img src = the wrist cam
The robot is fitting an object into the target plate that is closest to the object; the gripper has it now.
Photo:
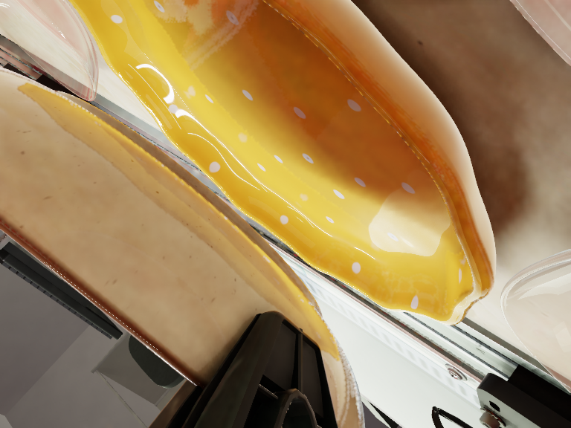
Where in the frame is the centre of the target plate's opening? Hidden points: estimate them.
(254, 150)
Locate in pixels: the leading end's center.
(183, 218)
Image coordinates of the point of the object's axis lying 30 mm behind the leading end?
(118, 294)
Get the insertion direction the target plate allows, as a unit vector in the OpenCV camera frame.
[0.64, -0.73, 0.24]
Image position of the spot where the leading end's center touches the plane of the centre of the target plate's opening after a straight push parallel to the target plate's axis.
(268, 128)
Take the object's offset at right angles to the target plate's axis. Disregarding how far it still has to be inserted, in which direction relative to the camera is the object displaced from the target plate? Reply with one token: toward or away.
toward
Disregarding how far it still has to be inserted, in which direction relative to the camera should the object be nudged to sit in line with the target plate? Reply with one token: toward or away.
away
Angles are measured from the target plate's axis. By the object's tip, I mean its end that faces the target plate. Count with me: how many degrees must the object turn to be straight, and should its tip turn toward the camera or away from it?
3 degrees, toward the camera.
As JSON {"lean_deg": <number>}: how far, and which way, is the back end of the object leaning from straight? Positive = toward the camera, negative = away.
{"lean_deg": 3}
